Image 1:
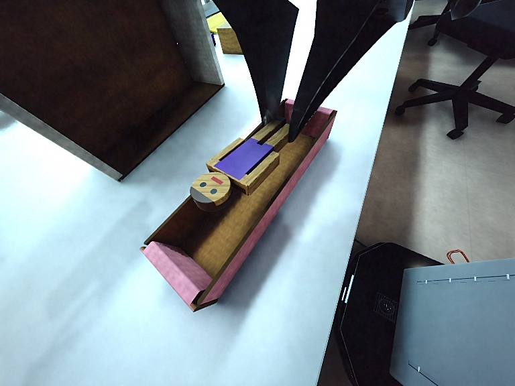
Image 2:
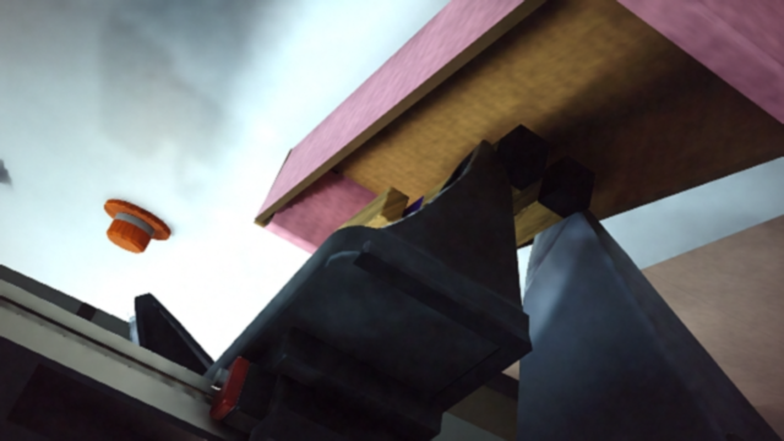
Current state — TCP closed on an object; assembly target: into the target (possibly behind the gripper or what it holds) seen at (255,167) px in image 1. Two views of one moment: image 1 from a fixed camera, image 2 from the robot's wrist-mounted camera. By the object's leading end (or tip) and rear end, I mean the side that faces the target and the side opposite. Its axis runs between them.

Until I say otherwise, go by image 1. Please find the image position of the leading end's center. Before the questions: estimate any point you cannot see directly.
(253, 160)

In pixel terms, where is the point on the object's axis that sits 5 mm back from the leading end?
(252, 155)

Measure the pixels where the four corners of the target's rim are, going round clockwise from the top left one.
(282, 102), (332, 114), (202, 294), (150, 239)

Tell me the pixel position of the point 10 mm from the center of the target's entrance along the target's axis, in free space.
(253, 158)

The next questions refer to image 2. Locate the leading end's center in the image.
(434, 230)

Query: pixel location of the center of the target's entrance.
(448, 192)

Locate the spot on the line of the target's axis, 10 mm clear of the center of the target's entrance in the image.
(435, 226)

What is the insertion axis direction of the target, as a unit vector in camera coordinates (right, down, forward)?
[0.35, -0.85, 0.40]

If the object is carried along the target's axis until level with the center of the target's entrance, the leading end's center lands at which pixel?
(447, 196)

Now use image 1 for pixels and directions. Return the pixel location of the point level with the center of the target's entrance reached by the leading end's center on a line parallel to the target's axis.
(255, 169)

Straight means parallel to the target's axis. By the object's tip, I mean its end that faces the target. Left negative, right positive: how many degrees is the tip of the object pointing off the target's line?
-6°

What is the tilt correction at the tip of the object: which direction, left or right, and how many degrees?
Right, 6°

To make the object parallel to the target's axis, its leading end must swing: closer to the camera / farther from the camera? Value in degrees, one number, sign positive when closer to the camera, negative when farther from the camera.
-6

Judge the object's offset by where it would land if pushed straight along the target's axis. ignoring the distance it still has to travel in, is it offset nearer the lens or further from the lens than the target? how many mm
nearer the lens, 2.3 mm
